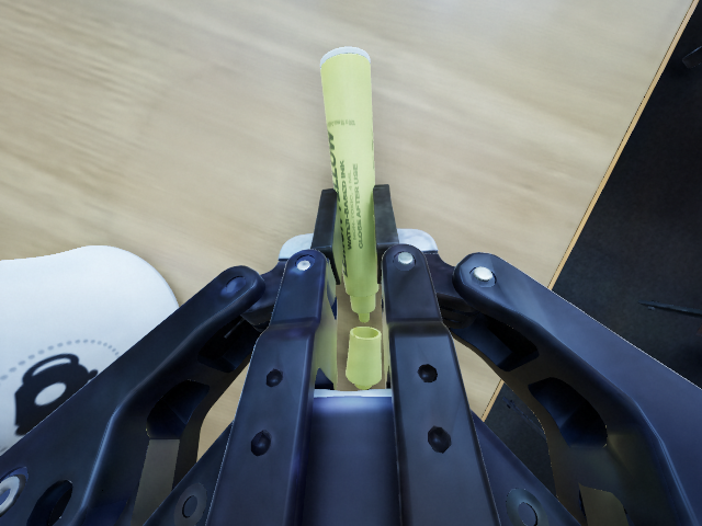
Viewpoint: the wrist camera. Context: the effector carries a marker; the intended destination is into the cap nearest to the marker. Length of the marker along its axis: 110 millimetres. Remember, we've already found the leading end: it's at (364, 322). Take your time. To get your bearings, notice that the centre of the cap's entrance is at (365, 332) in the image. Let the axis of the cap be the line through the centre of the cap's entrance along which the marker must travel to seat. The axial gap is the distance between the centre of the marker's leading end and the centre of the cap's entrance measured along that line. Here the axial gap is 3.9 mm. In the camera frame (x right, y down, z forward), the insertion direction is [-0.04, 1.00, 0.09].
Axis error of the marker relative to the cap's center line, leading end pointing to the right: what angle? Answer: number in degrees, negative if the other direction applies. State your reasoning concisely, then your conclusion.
Leading end at (364, 322)
50 mm back along its center line: (357, 227)
If it were straight, that would be at (368, 226)
The difference has a component of 10.6 px to the left
At about 2.1 px/mm, that's 10.6 / 2.1 = 5.0 mm
Its tail end leans asin(5.0 / 50) = 6° that way, so its leading end points to the right
Final answer: +6
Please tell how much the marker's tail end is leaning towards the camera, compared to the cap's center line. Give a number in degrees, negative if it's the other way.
+13
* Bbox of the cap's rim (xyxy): [352, 327, 378, 338]
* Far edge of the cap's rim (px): (365, 327)
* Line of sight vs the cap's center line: 67°
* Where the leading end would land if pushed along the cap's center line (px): (364, 330)
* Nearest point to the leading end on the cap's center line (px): (365, 325)
